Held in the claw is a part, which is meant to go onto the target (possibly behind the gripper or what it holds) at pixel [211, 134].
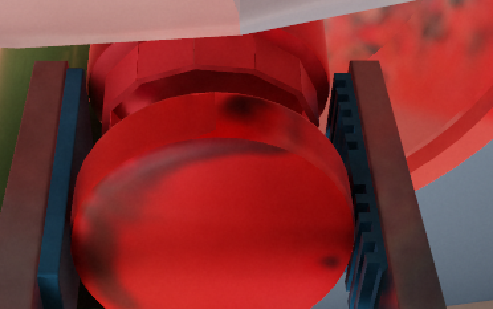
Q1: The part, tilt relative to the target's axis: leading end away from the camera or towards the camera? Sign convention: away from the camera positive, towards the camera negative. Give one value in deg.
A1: 16
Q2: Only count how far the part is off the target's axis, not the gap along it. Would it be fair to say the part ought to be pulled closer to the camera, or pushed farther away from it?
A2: pushed
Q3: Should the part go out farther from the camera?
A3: Yes
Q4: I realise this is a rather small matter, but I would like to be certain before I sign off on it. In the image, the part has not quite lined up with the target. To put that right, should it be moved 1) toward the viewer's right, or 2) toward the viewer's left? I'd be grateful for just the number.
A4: 2
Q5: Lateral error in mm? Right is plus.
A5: 0.6 mm
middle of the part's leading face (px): (214, 200)
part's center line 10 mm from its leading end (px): (215, 240)
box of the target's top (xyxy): [101, 64, 317, 192]
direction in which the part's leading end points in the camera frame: [-0.12, -0.58, 0.81]
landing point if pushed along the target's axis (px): (214, 123)
